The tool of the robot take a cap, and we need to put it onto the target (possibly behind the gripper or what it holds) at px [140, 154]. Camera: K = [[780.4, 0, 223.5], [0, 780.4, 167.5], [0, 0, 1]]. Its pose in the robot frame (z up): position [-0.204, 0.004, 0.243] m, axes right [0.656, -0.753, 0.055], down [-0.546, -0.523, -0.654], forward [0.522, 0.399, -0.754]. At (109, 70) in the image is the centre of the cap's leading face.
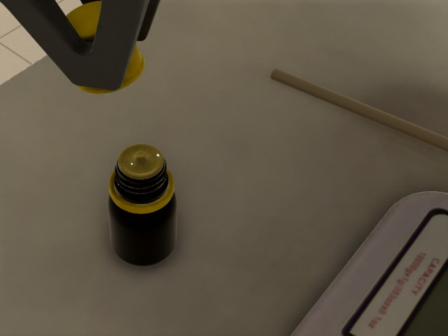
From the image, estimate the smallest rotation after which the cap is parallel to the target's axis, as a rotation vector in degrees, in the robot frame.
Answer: [13, 6, 0]
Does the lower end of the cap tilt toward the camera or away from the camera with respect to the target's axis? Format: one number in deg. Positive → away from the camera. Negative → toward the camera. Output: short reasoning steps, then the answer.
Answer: If it were straight, the cap would be seen about 48° from end-on
It's seen about 55° from end-on
Its rear end leans 55 - 48 = 7° away from the camera, so its lower end points toward the camera
Answer: -7
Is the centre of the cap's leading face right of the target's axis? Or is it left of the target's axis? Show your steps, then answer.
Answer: Lower end at (109, 70), target at (140, 154)
Gap along the axis ≈ 37.0 mm
Pushed straight on, it lands at (116, 152)
Its miss has a component of 24.4 px left
Scale that way ≈ 2.98 px/mm
Offset = 24.4 / 2.98 = 8.2 mm
Answer: left
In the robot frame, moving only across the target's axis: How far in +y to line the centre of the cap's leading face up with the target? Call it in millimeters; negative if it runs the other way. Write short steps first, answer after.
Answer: Move right ≈ 8.2 mm, along [0.74, -0.67, 0.00]
Move away from the camera ≈ -1.4 mm, along [0.67, 0.74, 0.00]
y: 8.2 × -0.67 + -1.4 × 0.74 = -6.5 mm
Answer: -6.5
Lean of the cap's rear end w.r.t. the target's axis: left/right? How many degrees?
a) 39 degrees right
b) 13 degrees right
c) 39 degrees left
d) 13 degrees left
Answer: d
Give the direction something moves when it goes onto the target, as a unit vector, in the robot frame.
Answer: [0.00, 0.00, -1.00]
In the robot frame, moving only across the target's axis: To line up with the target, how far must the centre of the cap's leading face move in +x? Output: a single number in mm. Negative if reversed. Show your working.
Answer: Move right ≈ 8.2 mm, along [0.74, -0.67, 0.00]
Move away from the camera ≈ -1.4 mm, along [0.67, 0.74, 0.00]
x: 8.2 × 0.74 + -1.4 × 0.67 = 5.1 mm
Answer: 5.1
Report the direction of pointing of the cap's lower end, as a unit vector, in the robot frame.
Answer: [0.10, -0.22, -0.97]
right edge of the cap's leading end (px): (145, 62)
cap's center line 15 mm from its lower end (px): (95, 29)
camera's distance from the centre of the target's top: 26.5 cm
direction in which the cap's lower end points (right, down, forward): [0.18, 0.70, 0.69]
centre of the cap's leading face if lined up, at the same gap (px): (137, 72)
